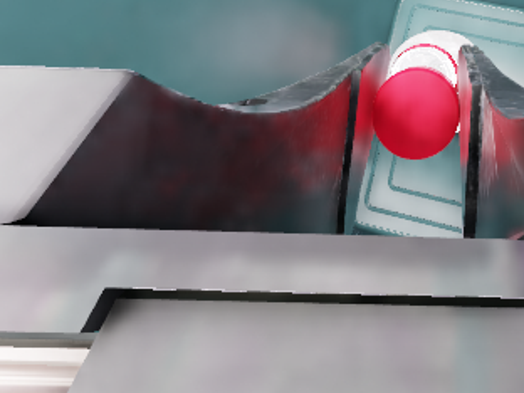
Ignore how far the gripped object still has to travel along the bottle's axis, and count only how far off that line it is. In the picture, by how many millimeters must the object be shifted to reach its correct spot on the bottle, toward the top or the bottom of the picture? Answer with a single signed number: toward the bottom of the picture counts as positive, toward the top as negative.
-11.1 mm
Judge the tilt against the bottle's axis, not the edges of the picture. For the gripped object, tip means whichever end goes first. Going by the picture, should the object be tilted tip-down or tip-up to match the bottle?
tip-down
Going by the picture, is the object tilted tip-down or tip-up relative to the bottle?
tip-up
